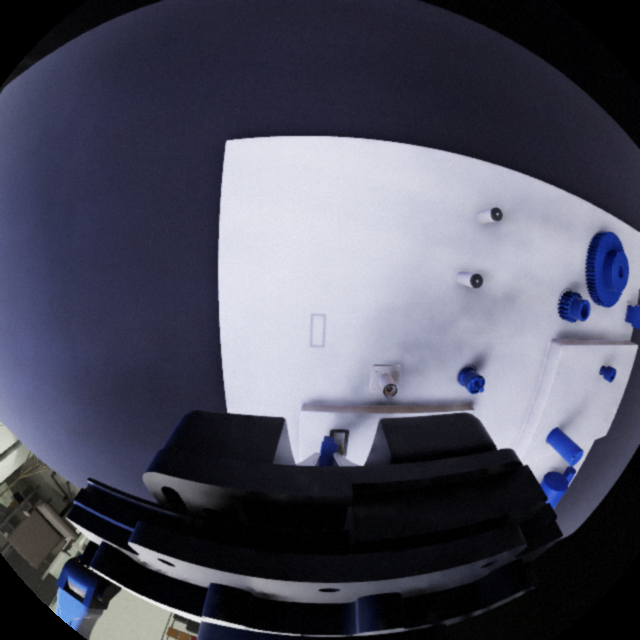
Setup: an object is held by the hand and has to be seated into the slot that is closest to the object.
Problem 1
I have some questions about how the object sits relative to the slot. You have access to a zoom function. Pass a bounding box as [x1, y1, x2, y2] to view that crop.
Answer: [290, 400, 390, 500]
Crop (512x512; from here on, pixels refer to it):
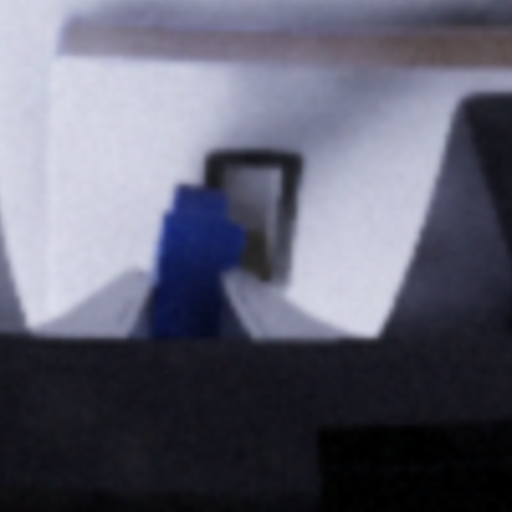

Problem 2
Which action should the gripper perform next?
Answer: Swing the object's rear end 8° away from the camera, pivoting on its leading end. Turn it 8° counterclockwise, as seen from its rear end. Shift the object 7.6 mm right. Then guide it straight in.

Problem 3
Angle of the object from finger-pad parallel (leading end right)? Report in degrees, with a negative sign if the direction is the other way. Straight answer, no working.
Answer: +1

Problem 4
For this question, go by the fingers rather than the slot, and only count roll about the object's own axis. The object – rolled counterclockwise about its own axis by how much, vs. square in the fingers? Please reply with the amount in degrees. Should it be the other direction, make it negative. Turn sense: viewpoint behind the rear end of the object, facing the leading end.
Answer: -10

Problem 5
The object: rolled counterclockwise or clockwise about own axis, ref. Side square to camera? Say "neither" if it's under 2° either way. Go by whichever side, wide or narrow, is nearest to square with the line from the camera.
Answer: clockwise

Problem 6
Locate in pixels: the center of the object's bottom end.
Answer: x=186, y=247

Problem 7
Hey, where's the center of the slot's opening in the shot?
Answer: x=247, y=226

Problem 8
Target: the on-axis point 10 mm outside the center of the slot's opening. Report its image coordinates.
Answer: x=249, y=277

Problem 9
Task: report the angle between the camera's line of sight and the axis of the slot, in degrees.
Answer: 40°

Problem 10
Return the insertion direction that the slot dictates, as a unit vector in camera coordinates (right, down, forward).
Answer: [0.03, -0.23, 0.97]

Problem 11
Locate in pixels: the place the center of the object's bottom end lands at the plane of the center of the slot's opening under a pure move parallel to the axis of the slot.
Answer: x=187, y=224

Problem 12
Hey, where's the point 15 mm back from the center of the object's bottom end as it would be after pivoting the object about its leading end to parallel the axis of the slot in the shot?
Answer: x=185, y=328
